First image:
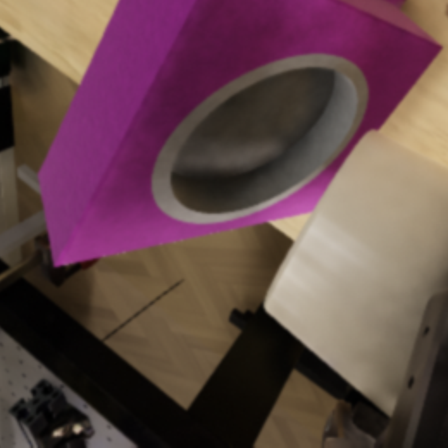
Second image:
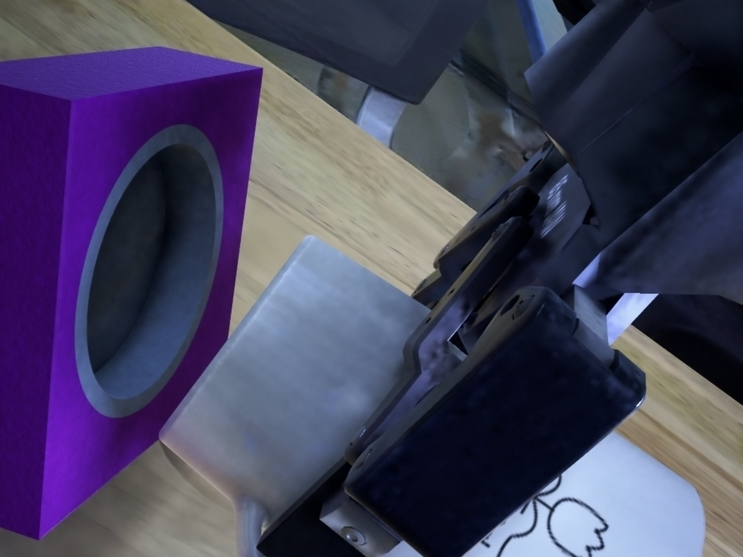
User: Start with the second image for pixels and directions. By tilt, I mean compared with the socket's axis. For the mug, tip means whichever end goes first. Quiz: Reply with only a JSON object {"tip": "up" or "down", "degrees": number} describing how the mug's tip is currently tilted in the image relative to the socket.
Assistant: {"tip": "up", "degrees": 21}
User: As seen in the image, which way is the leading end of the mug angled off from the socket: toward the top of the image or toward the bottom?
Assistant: top
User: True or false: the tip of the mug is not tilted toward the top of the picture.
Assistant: False
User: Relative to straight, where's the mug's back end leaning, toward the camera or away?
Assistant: It's leaning away from the camera.
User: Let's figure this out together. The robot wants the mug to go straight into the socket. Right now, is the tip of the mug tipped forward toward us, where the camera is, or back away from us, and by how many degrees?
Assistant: Forward toward us, 19 degrees.
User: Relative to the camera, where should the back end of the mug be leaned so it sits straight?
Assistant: Toward the camera
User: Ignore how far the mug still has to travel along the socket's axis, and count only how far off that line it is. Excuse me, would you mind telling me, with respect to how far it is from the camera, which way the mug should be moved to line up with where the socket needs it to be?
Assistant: Farther from the camera
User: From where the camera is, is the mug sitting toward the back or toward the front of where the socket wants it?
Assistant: front
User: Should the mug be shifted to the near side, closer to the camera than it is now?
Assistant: No
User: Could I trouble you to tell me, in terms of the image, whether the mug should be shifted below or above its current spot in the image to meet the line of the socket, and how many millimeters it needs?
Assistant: Above, 10.6 mm
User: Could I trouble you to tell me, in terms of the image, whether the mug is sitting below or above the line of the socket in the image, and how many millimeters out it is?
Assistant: Below, 10.6 mm
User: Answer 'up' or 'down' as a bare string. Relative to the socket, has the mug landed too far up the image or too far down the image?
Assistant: down
